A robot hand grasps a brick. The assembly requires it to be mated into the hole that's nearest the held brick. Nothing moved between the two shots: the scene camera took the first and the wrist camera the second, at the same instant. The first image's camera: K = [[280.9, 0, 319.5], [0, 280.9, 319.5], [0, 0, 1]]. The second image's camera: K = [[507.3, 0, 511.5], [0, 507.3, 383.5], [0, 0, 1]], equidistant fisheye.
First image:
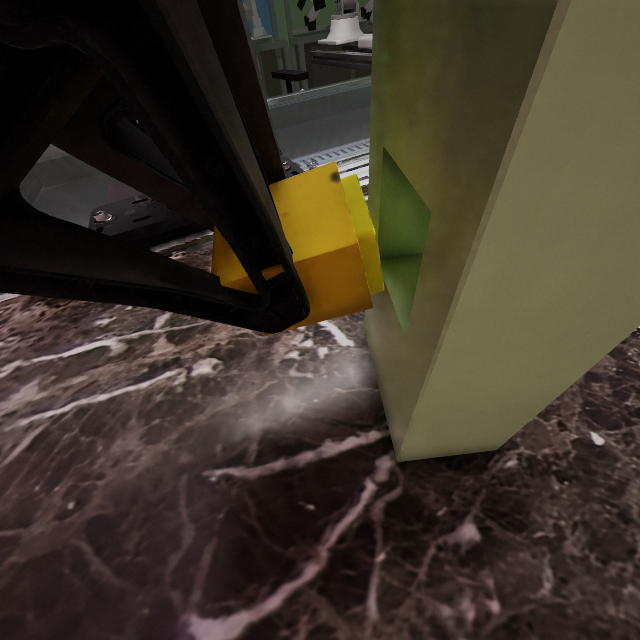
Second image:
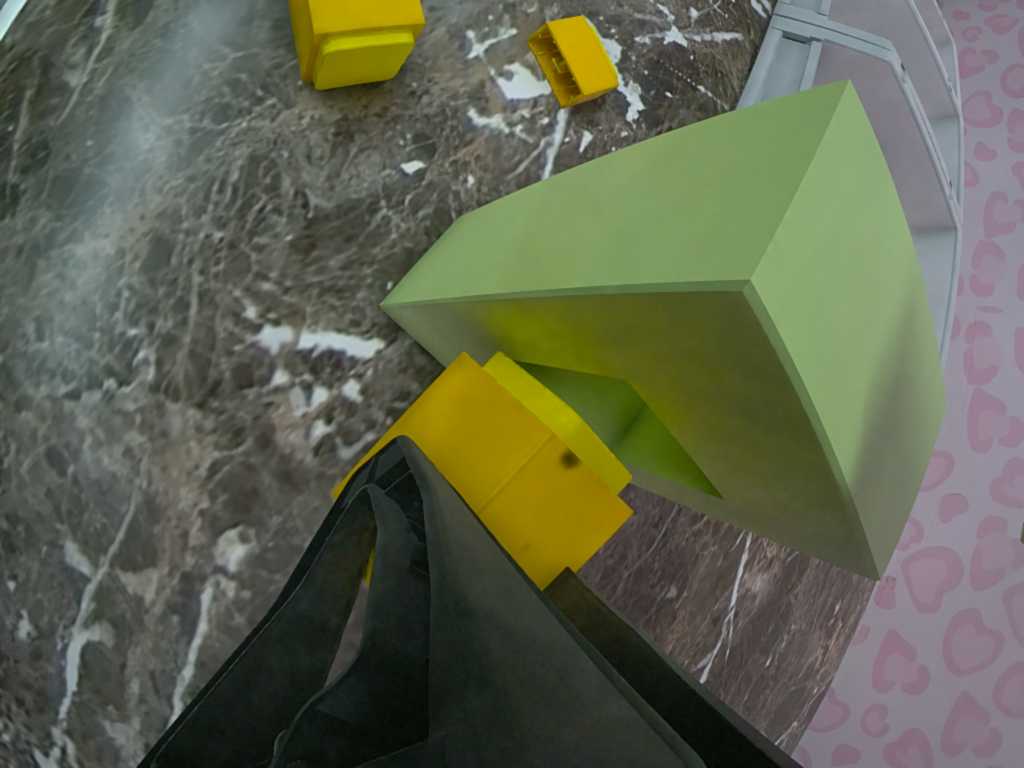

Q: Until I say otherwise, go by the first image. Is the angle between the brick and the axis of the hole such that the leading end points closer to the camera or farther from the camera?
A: Closer
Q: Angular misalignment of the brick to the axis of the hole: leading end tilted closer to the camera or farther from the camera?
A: Closer
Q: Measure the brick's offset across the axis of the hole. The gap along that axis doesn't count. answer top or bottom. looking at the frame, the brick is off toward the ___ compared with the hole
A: top
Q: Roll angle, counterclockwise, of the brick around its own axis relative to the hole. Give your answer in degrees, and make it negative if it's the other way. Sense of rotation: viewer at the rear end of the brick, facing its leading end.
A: -14
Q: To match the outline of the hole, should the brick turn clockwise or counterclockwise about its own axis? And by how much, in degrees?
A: Counterclockwise, 14°
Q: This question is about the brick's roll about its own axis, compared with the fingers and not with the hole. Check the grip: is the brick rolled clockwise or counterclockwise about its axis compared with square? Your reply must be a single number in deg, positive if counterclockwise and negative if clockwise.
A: -13
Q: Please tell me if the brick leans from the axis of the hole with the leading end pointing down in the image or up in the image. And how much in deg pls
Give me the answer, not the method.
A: Up, 9°
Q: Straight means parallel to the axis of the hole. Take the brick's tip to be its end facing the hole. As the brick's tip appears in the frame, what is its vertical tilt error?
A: Tip tilted up
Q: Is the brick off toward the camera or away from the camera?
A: away from the camera
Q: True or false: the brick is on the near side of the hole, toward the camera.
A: False
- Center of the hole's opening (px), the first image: (394, 243)
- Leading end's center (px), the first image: (371, 234)
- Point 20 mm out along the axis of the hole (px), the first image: (321, 253)
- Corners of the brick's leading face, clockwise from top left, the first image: (355, 168), (377, 236), (385, 294), (367, 233)
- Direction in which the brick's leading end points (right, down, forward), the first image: [0.95, -0.25, -0.18]
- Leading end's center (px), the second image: (566, 414)
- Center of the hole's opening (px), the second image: (615, 427)
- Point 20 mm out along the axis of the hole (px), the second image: (555, 512)
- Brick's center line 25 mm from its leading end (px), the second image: (474, 509)
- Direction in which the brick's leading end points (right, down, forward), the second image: [0.69, -0.72, 0.04]
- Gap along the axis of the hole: 4.3 mm
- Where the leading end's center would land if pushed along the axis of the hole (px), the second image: (579, 395)
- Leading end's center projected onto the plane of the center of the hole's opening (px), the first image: (385, 233)
